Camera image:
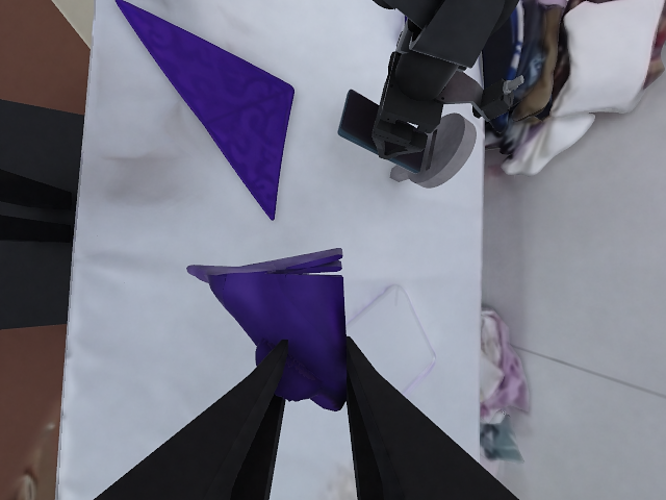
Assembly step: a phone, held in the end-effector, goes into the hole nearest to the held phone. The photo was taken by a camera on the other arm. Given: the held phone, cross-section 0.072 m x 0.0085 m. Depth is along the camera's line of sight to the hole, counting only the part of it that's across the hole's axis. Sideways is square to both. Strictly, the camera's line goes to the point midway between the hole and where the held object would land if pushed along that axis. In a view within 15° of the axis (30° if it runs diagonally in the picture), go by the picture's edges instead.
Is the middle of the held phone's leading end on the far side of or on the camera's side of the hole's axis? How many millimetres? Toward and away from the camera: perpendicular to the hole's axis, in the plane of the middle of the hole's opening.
Unclear from this view: probably between 0 mm and 13 mm to the far side. A closer look or another angle would help.

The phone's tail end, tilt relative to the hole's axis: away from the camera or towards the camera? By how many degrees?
1° away
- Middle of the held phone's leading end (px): (422,154)
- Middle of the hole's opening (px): (431,149)
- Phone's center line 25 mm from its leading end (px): (411,148)
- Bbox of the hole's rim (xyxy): [425, 129, 437, 170]
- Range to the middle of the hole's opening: 41.3 cm
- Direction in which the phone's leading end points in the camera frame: [0.91, 0.25, 0.34]
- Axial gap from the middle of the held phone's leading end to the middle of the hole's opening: 6 mm
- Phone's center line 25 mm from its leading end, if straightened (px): (411,148)
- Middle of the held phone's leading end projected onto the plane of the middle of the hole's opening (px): (425,156)
